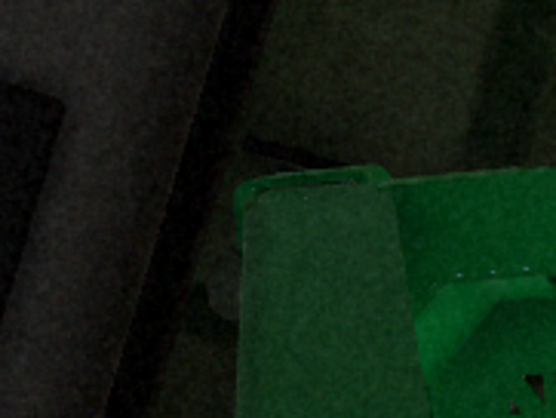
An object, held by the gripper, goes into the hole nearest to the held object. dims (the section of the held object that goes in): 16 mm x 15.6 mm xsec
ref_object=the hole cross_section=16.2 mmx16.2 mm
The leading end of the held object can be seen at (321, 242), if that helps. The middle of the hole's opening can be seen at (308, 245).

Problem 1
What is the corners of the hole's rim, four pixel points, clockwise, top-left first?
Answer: (242, 190), (361, 179), (373, 299), (254, 310)

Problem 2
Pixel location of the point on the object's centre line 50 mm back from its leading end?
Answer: (329, 374)

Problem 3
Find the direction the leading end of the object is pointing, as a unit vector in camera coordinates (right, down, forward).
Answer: [-0.06, -0.25, 0.97]

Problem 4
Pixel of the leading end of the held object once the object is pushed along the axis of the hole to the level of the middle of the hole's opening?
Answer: (325, 240)

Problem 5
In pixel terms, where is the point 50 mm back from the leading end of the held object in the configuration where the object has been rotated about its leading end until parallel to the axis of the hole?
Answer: (265, 271)

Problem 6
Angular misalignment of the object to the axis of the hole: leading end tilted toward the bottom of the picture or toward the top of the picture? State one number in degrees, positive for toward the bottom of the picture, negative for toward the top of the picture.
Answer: -13.5

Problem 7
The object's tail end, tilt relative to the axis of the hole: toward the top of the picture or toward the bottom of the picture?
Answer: Down

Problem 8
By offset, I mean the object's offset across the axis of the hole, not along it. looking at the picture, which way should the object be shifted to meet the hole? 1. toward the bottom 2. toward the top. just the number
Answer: 1

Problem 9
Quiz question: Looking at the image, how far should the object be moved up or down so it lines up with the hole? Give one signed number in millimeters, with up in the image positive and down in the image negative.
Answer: -1 mm

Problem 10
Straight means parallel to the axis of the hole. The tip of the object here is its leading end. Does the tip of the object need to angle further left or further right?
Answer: Further right

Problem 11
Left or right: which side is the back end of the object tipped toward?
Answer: Right

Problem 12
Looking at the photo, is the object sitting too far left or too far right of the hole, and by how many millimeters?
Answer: Too far right, 2 mm
